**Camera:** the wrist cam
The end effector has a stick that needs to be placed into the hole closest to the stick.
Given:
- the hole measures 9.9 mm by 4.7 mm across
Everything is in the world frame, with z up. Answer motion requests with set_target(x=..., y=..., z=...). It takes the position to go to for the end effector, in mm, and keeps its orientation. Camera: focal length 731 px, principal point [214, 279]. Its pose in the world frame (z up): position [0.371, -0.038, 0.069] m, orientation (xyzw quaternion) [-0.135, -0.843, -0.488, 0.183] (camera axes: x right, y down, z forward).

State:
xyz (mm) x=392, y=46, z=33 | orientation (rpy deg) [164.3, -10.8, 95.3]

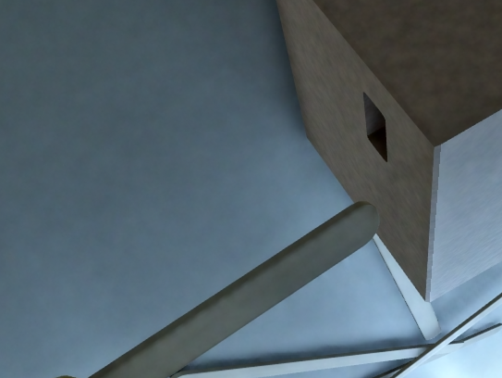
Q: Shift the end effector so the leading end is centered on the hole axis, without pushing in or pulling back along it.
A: set_target(x=394, y=36, z=28)
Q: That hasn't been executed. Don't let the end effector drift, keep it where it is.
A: set_target(x=392, y=46, z=33)
